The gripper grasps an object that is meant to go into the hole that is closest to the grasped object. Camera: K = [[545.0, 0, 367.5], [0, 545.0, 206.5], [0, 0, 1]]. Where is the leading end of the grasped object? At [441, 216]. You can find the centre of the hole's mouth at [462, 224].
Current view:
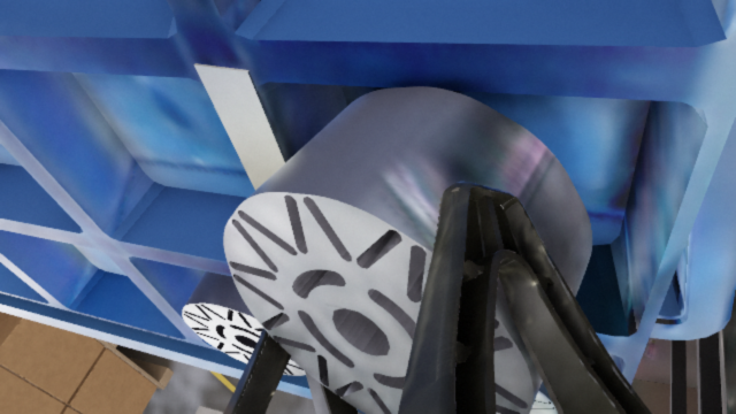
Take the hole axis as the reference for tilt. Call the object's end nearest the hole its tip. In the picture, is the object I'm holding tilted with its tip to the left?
No
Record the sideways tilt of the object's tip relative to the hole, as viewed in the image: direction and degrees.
Right, 12°
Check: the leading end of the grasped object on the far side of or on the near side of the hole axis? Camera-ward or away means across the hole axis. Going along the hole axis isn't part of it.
Near side
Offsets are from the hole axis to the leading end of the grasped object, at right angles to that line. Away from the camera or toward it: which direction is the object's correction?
Away from the camera.
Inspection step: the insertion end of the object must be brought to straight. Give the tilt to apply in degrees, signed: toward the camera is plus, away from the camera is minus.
7°
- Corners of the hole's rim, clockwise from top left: [248, 80], [717, 102], [635, 340], [338, 283]
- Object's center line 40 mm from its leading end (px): [361, 330]
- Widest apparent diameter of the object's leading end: 293 px
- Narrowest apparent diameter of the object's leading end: 198 px
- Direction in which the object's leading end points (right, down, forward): [0.51, -0.60, 0.61]
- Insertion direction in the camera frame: [0.32, -0.75, 0.57]
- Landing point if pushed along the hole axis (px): [453, 180]
